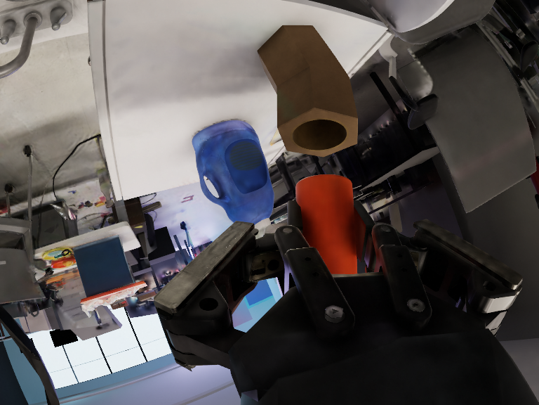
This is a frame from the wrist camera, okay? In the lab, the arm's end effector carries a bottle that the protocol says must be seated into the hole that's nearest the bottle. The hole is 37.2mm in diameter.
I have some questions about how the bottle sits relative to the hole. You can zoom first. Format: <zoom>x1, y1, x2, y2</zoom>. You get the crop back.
<zoom>180, 60, 430, 310</zoom>
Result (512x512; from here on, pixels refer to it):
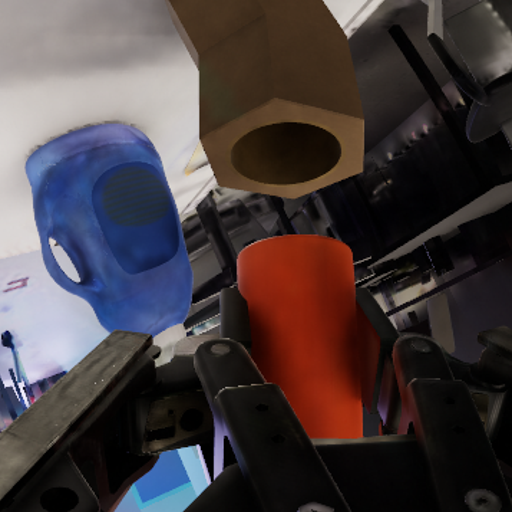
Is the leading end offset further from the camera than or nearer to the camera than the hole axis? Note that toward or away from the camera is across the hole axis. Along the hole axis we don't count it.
nearer
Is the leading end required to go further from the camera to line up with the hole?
yes
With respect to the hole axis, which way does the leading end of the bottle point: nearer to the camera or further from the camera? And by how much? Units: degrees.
nearer, 4°
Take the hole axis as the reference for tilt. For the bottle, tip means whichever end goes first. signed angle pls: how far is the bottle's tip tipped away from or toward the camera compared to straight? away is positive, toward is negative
-4°
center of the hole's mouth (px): (286, 156)
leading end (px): (294, 254)
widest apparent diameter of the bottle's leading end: 114 px
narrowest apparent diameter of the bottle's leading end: 39 px
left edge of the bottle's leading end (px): (237, 257)
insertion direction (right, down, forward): [0.01, -0.94, 0.35]
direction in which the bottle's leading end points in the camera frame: [0.01, -0.96, 0.28]
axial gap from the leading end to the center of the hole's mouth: 36.7 mm
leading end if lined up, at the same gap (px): (294, 257)
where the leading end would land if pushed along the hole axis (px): (286, 152)
